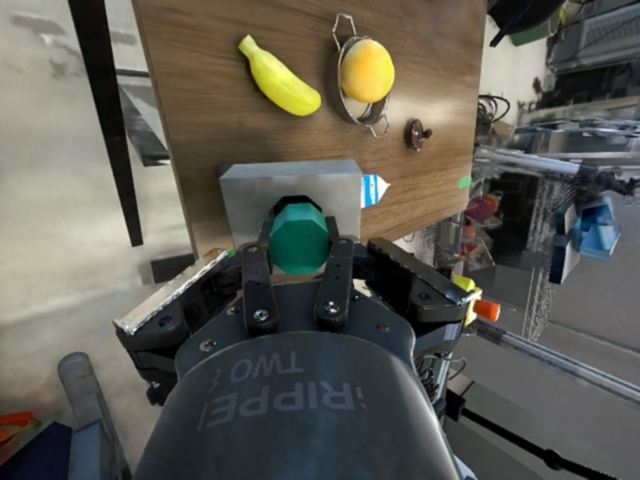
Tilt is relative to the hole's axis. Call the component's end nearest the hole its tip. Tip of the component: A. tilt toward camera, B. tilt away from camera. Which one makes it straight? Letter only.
A

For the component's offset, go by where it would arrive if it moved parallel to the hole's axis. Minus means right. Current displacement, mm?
-3.5 mm

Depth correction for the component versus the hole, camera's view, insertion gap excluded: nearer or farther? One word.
nearer

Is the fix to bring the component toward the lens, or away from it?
Toward the lens, 3.6 mm.

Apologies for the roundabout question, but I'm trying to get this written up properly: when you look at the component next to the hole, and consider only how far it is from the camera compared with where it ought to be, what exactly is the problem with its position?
It's too far from the camera
